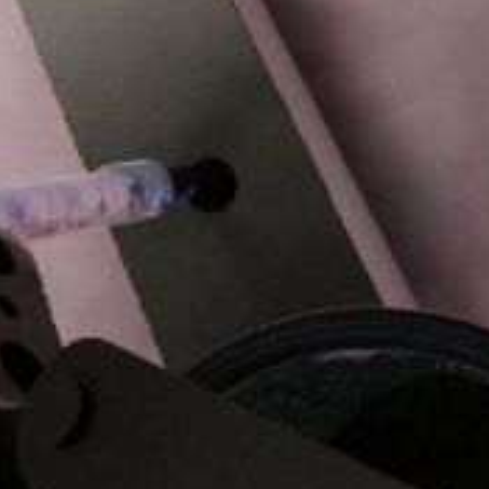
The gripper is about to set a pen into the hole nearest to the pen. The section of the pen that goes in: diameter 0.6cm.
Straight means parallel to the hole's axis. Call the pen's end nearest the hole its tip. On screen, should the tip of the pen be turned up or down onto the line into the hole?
down
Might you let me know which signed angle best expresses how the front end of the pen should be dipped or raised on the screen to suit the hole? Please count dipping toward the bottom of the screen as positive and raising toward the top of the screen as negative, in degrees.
+10°
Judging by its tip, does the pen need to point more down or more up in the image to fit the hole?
down
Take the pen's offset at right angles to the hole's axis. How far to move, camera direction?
4.6 mm toward the camera.
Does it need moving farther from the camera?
No.
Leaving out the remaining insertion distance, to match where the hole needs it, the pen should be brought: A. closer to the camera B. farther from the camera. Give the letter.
A
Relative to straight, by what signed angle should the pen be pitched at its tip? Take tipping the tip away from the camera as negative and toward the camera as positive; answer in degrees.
+6°
